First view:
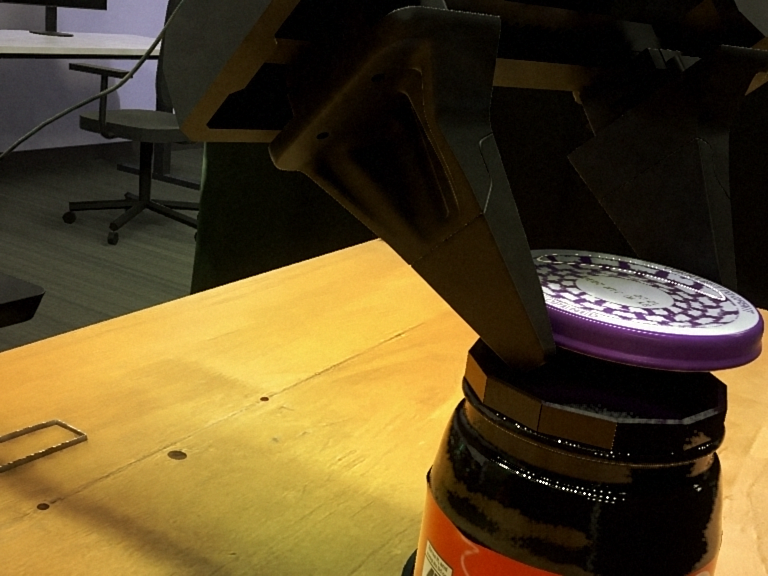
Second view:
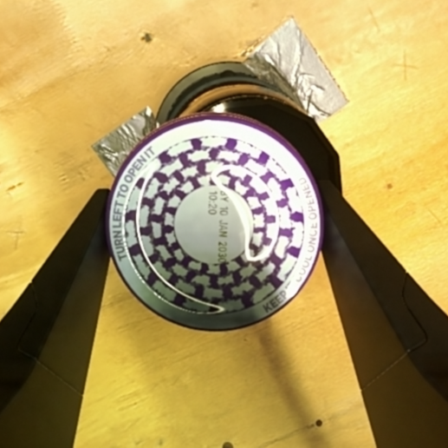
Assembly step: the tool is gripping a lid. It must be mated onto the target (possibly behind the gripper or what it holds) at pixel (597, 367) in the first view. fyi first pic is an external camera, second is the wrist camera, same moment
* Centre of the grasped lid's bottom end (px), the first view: [618, 317]
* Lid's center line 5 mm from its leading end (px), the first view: [622, 298]
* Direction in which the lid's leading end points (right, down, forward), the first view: [-0.13, 0.94, 0.30]
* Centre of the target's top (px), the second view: [254, 186]
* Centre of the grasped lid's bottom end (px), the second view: [213, 217]
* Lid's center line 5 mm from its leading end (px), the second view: [213, 223]
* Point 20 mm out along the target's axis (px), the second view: [264, 204]
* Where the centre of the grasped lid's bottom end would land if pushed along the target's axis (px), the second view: [212, 209]
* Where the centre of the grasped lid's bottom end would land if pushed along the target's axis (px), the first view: [612, 348]

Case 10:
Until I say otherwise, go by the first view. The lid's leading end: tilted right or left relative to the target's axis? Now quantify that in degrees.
Left, 1°

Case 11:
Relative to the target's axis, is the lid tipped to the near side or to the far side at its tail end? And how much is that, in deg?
0°

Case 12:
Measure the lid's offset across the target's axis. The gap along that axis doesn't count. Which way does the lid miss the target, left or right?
right

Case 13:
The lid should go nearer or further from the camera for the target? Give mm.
Nearer, 16.0 mm.

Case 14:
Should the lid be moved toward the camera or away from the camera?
toward the camera

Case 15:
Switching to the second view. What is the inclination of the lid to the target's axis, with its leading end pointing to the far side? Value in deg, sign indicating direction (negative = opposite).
1
